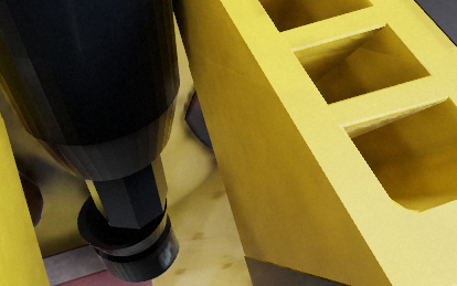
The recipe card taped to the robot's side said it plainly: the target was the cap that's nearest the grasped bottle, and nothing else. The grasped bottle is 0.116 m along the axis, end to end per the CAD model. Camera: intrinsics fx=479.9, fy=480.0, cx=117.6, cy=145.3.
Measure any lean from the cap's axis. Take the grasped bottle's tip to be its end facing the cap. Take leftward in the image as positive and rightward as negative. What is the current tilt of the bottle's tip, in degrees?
4°
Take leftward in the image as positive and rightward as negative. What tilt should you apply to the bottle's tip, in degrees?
-4°
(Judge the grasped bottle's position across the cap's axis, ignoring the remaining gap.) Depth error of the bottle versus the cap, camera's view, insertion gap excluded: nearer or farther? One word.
nearer
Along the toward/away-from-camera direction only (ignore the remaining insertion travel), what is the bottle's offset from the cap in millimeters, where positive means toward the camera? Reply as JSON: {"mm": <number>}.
{"mm": 5}
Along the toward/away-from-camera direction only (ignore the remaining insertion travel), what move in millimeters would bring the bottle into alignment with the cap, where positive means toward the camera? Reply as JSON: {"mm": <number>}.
{"mm": -5}
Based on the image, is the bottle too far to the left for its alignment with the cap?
No
